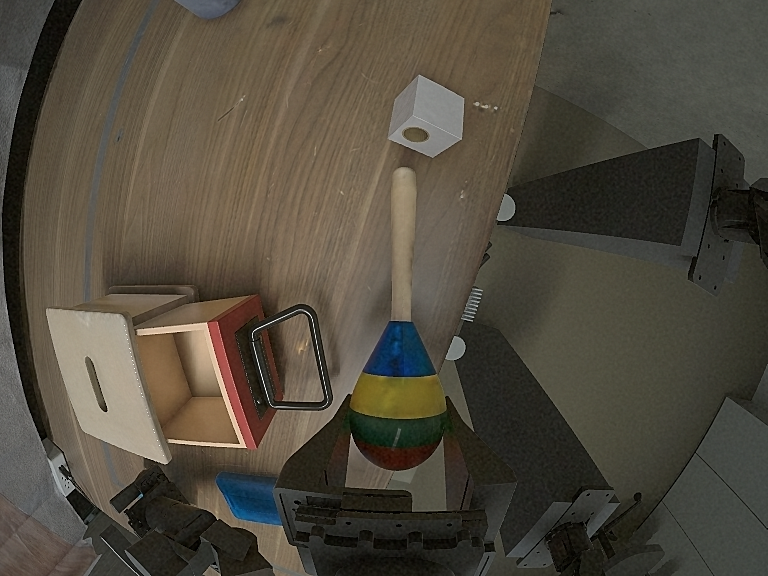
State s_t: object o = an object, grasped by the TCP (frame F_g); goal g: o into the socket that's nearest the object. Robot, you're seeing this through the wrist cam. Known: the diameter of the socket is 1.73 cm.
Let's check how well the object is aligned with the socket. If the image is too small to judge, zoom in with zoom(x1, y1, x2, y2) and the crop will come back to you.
zoom(300, 100, 500, 300)
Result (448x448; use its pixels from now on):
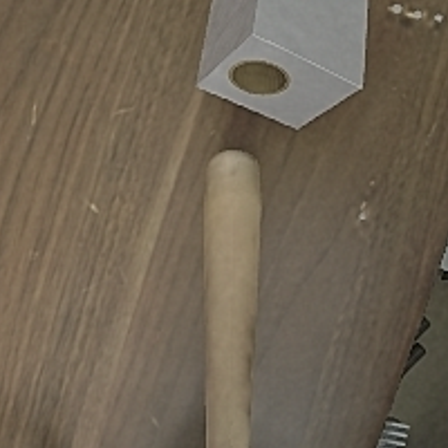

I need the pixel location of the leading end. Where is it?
[233, 157]

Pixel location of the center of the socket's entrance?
[259, 78]

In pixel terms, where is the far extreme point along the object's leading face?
[232, 167]

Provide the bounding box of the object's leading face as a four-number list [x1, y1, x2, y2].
[210, 146, 256, 167]

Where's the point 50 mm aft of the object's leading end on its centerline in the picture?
[230, 316]

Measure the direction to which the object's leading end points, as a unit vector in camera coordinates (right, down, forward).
[0.03, -0.99, 0.13]

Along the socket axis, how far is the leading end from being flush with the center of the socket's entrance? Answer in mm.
32 mm

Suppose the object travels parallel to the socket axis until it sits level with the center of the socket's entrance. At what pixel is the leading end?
[246, 71]

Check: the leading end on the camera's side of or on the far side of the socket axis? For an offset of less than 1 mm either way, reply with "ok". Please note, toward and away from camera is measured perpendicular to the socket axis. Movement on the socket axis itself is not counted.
camera's side

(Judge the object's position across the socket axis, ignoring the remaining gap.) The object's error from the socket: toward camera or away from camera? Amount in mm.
Toward camera, 3 mm.

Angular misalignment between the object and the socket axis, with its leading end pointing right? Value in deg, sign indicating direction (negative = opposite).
-7

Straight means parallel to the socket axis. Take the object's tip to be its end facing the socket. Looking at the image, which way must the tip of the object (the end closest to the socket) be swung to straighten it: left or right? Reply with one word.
right

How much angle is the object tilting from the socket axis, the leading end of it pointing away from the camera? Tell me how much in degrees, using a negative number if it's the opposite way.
0

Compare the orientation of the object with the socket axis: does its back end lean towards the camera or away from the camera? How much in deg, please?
0°
